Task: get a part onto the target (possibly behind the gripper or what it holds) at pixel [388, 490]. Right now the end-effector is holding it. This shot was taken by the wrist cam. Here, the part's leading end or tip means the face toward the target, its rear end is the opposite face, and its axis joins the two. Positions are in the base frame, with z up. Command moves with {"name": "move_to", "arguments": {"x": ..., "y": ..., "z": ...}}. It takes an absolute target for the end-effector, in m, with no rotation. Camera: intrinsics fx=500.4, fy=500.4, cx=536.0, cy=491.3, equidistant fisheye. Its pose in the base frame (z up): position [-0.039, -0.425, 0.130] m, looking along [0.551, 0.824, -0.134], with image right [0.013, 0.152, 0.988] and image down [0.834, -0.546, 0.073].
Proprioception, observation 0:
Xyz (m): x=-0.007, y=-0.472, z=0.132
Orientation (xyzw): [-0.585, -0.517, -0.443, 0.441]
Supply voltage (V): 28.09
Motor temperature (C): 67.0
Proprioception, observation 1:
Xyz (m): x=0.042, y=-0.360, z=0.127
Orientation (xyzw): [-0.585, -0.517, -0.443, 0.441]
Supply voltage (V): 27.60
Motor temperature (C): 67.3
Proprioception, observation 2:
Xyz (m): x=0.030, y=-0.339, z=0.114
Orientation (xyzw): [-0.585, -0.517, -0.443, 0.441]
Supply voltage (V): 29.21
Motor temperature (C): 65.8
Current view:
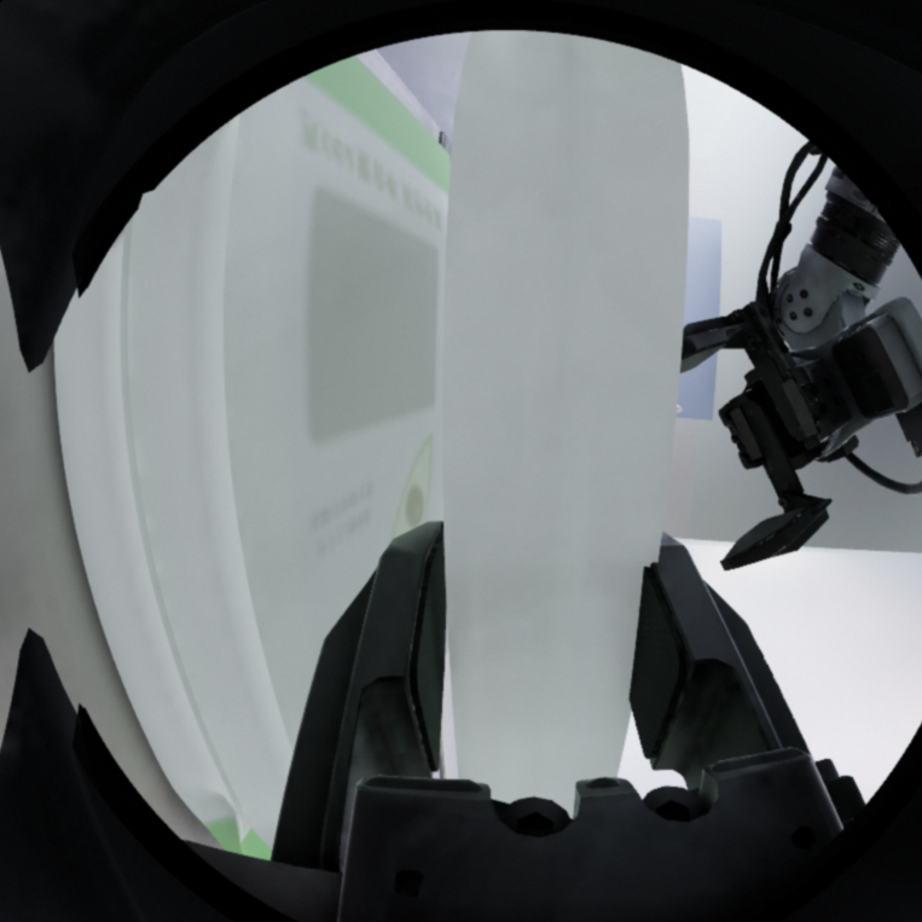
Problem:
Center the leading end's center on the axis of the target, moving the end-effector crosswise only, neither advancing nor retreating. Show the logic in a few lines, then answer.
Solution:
Now at x=0.030, y=-0.339, z=0.114
Move by x=0.001, y=0.002, z=0.000
x: 0.030 + 0.001 = 0.031
y: -0.339 + 0.002 = -0.337
z: 0.114 + 0.000 = 0.114
=> {"name": "move_to", "arguments": {"x": 0.031, "y": -0.337, "z": 0.114}}
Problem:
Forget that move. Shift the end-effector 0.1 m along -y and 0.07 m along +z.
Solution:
{"name": "move_to", "arguments": {"x": 0.030, "y": -0.439, "z": 0.184}}
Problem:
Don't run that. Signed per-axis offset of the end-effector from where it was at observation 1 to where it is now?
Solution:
x=-0.012, y=0.021, z=-0.013
